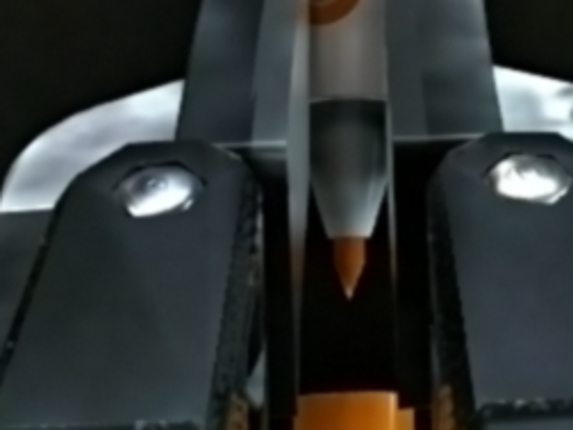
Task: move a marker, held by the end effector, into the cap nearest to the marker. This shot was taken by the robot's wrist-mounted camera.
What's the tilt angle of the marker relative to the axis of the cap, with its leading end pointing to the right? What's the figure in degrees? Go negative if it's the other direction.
1

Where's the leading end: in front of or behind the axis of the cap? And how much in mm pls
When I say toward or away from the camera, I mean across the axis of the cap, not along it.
Hard to tell from this view: somewhere between 12.0 mm in front and 0.0 mm. A closer look or another angle would help.
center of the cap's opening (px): (354, 396)
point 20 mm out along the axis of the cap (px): (357, 159)

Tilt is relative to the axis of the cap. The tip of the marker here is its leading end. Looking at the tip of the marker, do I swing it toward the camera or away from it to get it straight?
Toward

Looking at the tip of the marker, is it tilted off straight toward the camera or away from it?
Away
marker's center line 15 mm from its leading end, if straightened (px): (351, 119)
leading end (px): (349, 300)
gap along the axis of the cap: 6.9 mm
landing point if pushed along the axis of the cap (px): (347, 390)
